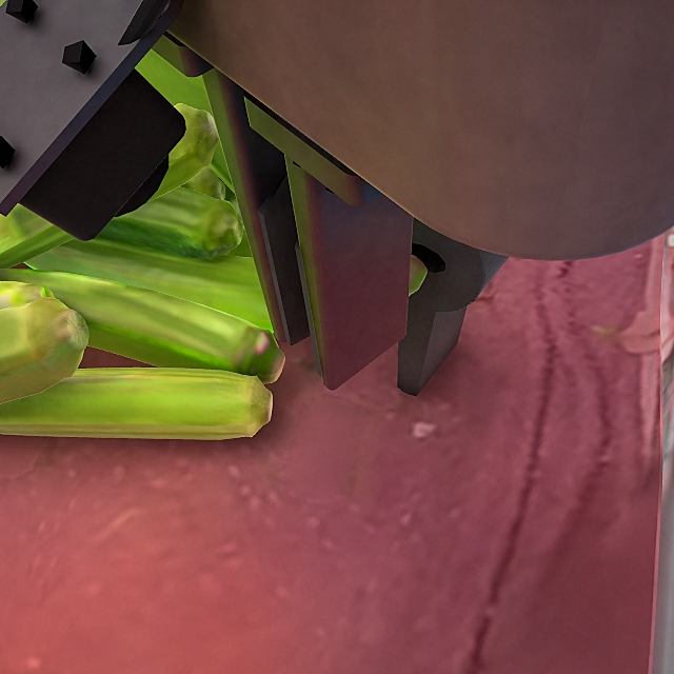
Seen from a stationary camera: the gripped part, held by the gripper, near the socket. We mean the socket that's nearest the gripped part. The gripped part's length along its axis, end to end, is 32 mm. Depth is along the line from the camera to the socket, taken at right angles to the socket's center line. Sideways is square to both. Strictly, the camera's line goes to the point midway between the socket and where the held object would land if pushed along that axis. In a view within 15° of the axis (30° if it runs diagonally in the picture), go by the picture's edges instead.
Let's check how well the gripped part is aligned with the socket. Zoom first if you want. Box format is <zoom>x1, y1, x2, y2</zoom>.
<zoom>390, 190, 500, 300</zoom>
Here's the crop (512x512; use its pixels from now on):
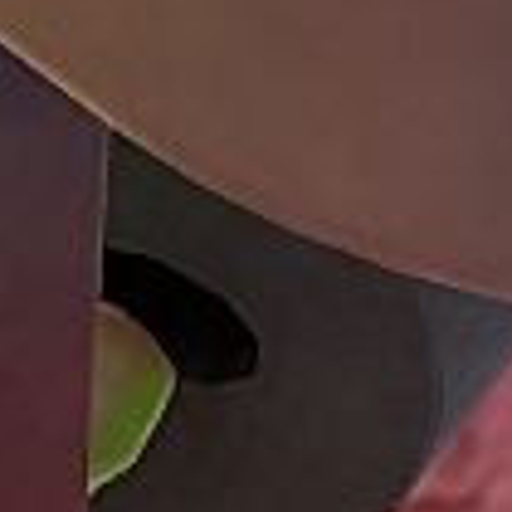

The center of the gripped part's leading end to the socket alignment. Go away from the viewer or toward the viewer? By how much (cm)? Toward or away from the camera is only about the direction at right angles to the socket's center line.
Toward, 0.04 cm

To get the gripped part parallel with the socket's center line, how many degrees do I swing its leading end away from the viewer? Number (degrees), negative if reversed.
16.3

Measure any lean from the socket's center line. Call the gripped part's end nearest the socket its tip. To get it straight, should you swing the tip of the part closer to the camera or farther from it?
farther

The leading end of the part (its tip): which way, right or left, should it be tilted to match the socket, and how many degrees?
Left, 6.6°

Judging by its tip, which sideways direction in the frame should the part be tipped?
Left
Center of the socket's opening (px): (152, 315)
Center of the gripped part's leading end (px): (124, 345)
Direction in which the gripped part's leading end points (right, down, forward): [0.72, -0.61, 0.35]
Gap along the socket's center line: 0.29 cm
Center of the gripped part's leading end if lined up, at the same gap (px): (128, 342)
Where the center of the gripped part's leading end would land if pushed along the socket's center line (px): (148, 318)
